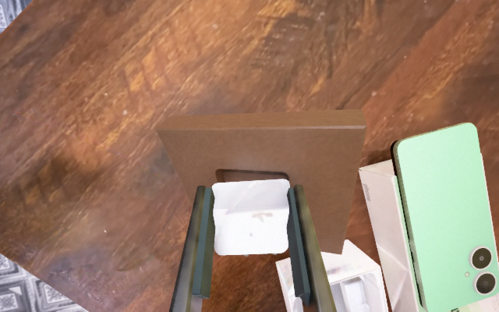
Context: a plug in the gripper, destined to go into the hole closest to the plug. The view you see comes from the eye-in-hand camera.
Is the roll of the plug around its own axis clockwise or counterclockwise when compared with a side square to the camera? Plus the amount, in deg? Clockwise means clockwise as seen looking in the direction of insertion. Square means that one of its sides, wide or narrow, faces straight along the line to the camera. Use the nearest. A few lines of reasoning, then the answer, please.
Across its leading end, its midline runs from x=215, y=205 to x=286, y=201
Square to the camera, that would run from x=214, y=203 to x=286, y=203
So it's rolled about 5° counterclockwise
=> 5° counterclockwise

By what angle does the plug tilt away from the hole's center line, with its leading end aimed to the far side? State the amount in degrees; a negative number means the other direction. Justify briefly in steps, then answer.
Leading end at x=250, y=203
20 mm back along its center line: x=250, y=232
If it were straight, that would be at x=241, y=231
The difference has a component of 1.1 px to the near side
At about 0.96 px/mm, that's 1.1 / 0.96 = 1.1 mm
Its tail end leans asin(1.1 / 20) = 3° that way, so its leading end points to the far side
=> +3

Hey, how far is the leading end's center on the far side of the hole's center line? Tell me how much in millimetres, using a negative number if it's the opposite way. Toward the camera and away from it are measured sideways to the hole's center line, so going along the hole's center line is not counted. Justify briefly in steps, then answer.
Leading end at x=250, y=203, hole at x=252, y=196
Gap along the axis ≈ 8.1 mm
Pushed straight in, it lands at x=253, y=194
Its miss has a component of 2.7 px to the near side
Scale that way ≈ 0.98 px/mm
Offset = 2.7 / 0.98 = 2.8 mm
=> -2.8

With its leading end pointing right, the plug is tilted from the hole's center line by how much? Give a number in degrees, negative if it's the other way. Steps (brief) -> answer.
Leading end at x=250, y=203
20 mm back along its center line: x=250, y=232
If it were straight, that would be at x=241, y=231
The difference has a component of 8.6 px right
At about 1.83 px/mm, that's 8.6 / 1.83 = 4.7 mm
Its tail end leans asin(4.7 / 20) = 14° that way, so its leading end points left
=> -14

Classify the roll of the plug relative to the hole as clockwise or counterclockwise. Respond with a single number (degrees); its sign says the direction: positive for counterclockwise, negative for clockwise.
-4

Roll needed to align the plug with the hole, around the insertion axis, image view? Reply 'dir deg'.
ccw 4
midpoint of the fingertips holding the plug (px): x=250, y=196
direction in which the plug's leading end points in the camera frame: [0.01, -0.61, 0.79]
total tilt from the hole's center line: 14°
